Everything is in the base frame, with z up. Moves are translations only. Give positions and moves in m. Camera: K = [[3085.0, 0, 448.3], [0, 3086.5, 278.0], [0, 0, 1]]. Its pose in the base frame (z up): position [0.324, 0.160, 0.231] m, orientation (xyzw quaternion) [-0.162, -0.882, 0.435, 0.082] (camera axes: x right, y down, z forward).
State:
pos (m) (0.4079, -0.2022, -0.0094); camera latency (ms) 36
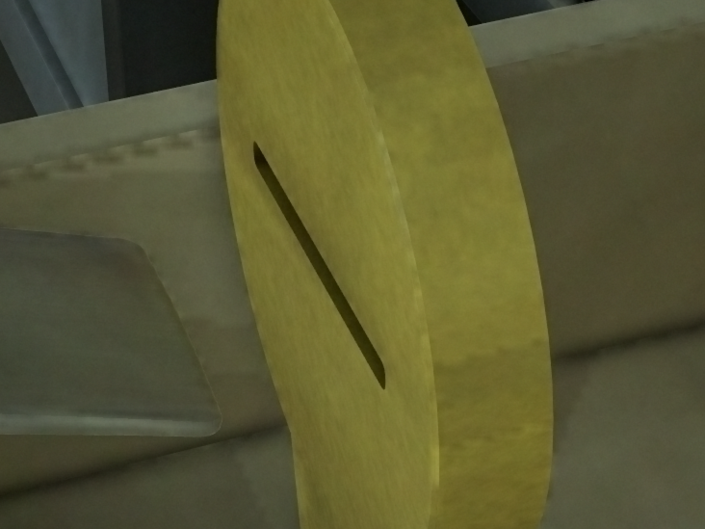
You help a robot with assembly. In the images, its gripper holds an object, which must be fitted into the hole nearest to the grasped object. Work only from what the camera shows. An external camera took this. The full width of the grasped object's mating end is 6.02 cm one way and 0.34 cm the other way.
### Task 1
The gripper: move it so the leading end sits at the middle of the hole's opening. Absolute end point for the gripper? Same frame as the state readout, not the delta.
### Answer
(0.3831, -0.2158, -0.0122)

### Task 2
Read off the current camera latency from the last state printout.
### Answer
36 ms

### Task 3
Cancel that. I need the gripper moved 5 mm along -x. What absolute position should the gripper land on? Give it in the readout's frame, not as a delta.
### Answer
(0.4029, -0.2022, -0.0094)
